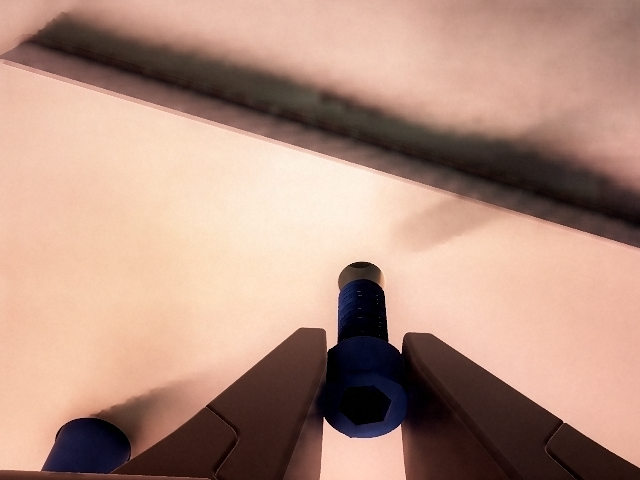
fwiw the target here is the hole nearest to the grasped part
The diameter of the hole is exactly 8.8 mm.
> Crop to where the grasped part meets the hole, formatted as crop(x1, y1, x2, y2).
crop(170, 150, 490, 470)
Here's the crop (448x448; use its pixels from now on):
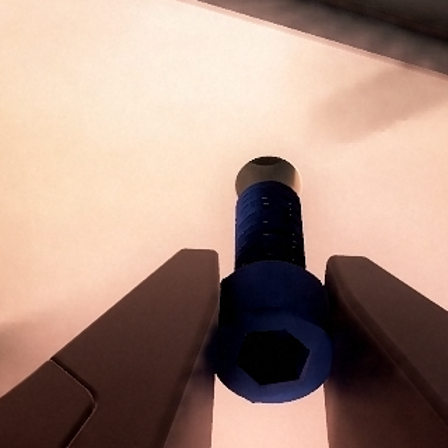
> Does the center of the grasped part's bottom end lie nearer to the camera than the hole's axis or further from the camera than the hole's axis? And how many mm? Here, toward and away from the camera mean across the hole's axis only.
Nearer, 5 mm
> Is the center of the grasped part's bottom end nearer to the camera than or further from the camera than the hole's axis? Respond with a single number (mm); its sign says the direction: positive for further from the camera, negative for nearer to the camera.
-5
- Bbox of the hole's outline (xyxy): [236, 157, 300, 212]
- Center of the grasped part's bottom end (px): [268, 206]
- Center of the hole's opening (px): [268, 185]
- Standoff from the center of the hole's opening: 15 mm
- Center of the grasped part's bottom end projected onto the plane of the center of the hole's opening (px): [265, 151]
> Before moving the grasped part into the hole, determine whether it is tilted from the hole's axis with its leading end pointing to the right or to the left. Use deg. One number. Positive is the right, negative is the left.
1
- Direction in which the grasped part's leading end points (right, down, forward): [0.03, -0.46, 0.89]
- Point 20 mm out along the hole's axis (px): [273, 266]
